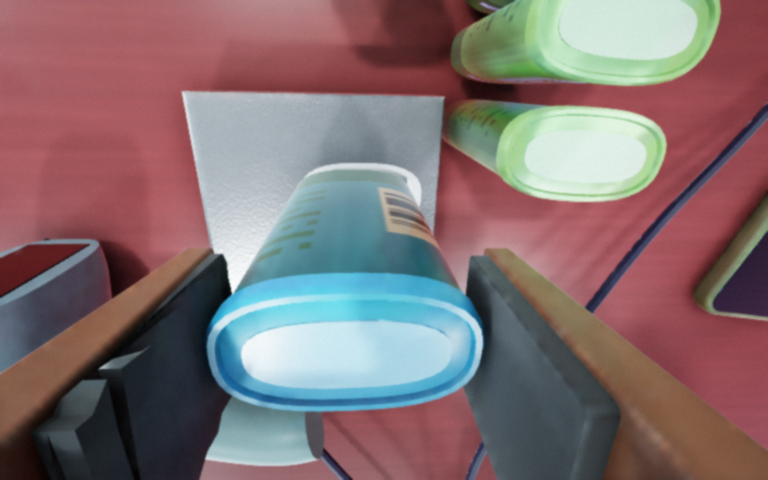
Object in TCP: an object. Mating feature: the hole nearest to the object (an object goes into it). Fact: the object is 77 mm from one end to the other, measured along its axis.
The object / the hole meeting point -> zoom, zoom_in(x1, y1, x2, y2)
zoom_in(150, 120, 470, 440)
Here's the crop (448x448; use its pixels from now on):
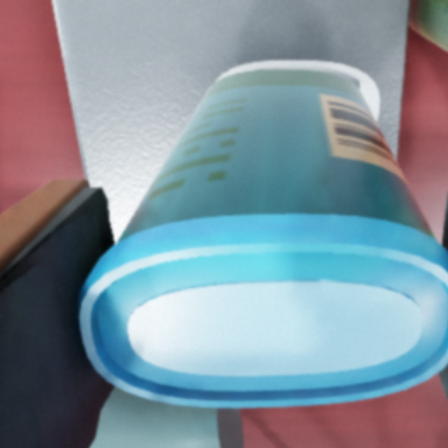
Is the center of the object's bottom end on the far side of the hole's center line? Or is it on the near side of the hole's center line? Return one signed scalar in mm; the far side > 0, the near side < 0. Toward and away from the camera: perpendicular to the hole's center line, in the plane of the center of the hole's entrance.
-3.5
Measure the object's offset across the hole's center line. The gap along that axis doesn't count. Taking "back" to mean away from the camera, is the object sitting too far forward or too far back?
too far forward
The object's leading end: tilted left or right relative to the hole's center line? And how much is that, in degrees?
0°
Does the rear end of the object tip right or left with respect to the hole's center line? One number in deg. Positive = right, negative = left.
0
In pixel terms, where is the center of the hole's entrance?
(295, 107)
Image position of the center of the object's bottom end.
(285, 112)
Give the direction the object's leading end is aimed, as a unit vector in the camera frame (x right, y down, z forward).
[-0.07, -0.39, 0.92]
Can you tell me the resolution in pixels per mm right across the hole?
3.6
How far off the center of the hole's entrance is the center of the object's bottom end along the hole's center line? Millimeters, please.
16.7 mm
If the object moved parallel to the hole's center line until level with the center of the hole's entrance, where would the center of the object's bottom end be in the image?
(285, 94)
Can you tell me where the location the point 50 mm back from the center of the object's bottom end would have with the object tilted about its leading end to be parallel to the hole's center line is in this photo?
(280, 210)
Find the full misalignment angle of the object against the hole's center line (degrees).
0°
